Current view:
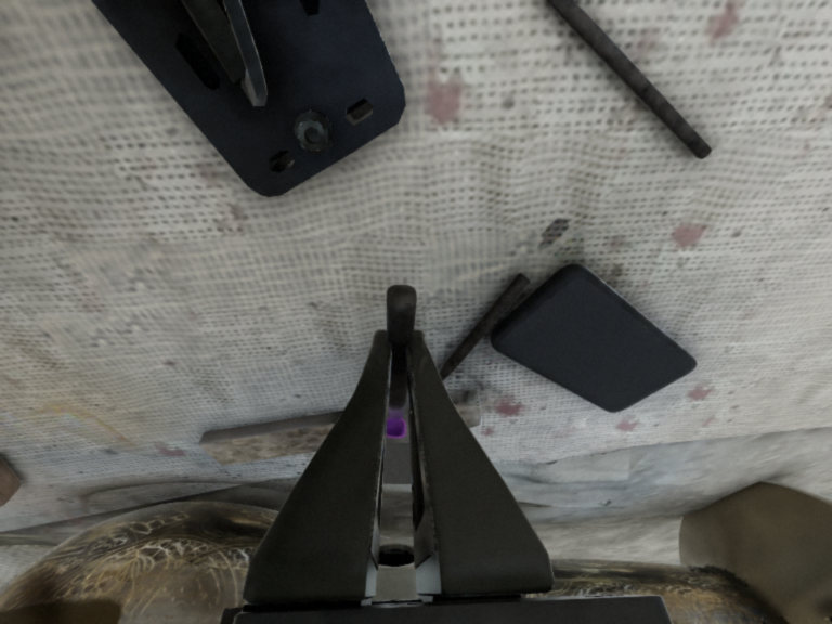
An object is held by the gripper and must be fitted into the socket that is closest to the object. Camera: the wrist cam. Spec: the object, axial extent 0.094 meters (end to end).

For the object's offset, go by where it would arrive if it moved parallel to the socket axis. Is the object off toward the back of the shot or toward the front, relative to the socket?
Toward the back

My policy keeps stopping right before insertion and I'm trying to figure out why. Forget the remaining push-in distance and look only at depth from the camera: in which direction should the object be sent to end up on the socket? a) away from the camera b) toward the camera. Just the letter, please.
b

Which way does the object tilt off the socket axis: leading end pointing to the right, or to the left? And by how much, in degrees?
4° right

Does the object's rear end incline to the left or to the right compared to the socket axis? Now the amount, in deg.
4° left

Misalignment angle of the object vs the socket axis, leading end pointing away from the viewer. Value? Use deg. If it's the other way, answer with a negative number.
13

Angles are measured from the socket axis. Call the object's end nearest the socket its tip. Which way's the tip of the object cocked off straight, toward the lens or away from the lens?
Away

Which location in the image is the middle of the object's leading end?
(396, 417)

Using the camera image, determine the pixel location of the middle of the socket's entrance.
(394, 427)

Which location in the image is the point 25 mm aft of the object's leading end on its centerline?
(396, 396)

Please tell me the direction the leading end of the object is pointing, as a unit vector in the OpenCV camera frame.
[-0.06, 0.63, 0.77]

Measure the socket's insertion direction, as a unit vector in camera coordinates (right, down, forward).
[-0.17, 0.77, 0.62]

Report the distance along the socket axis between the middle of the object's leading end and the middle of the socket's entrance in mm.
4.8 mm

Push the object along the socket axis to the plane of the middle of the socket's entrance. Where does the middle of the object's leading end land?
(394, 422)
